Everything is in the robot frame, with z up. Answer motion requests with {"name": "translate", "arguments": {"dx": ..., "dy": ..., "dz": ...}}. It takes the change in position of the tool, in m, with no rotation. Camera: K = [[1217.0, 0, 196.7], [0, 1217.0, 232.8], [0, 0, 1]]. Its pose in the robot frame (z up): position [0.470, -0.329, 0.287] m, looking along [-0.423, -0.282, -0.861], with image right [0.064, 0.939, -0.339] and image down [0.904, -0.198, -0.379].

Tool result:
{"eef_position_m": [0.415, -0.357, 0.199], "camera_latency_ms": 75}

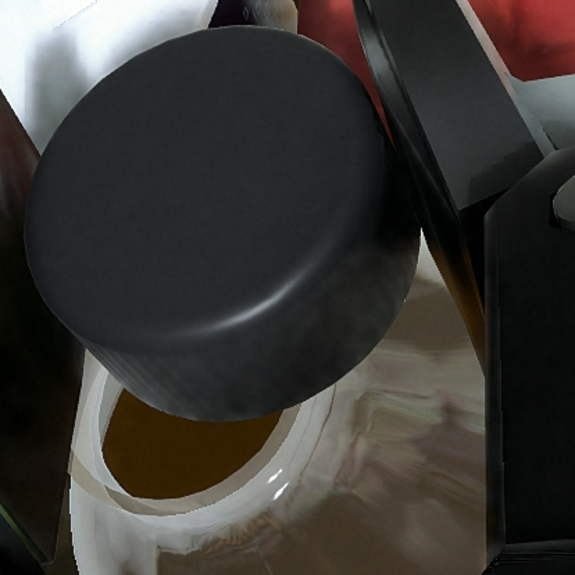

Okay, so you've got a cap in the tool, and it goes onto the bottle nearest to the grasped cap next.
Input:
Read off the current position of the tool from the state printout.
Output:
[0.415, -0.357, 0.199]
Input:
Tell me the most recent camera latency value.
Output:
75 ms
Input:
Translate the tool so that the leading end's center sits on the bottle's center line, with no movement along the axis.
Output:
{"name": "translate", "arguments": {"dx": 0.006, "dy": -0.010, "dz": 0.000}}
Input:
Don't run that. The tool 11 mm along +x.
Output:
{"name": "translate", "arguments": {"dx": 0.011, "dy": 0.000, "dz": 0.000}}
